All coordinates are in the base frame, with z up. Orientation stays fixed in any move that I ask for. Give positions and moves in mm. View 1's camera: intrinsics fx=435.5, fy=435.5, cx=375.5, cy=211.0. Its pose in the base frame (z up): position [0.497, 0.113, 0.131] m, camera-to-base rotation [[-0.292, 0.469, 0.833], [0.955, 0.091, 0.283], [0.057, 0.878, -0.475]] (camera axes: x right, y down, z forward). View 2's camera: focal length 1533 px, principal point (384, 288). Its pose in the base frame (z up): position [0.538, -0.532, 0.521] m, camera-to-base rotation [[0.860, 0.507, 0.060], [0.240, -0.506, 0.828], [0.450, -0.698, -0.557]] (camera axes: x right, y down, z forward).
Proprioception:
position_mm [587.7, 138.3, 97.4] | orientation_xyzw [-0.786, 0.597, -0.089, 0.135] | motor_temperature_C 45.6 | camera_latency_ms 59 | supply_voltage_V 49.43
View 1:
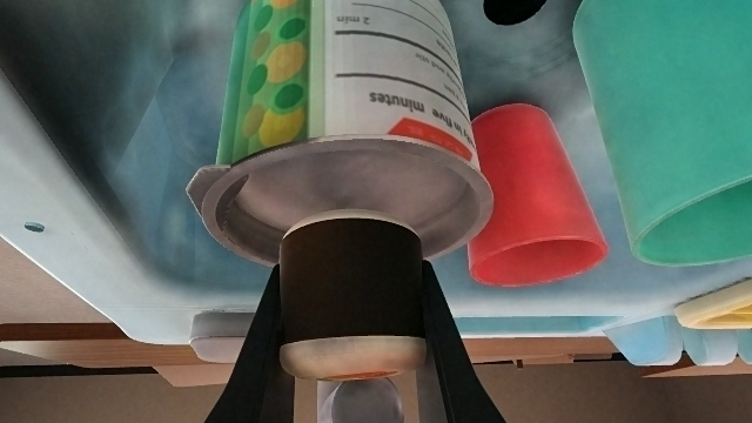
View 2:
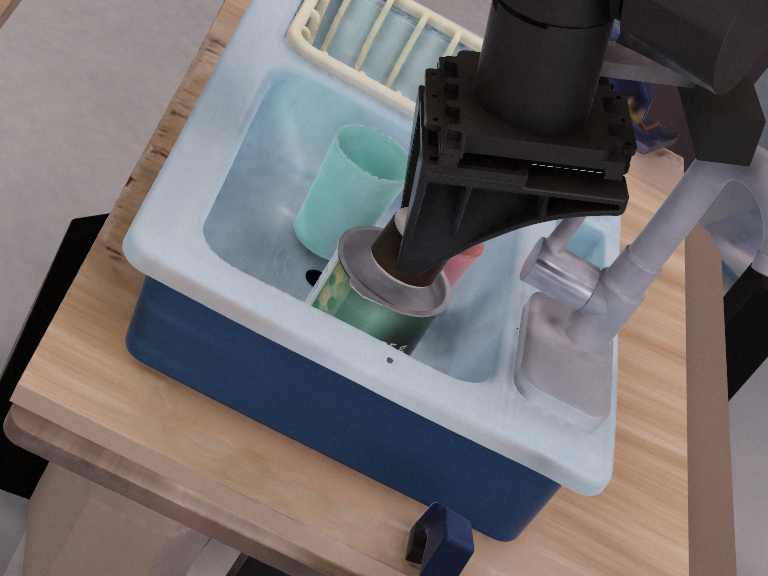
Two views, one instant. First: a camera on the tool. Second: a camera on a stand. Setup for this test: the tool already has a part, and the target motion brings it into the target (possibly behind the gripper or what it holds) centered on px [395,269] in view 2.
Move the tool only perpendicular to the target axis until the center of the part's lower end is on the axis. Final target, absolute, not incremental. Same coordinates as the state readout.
[586.1, 138.0, 97.4]

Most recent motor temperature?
45.6 C

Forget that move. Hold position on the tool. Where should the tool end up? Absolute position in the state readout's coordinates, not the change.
[587.7, 138.3, 97.4]
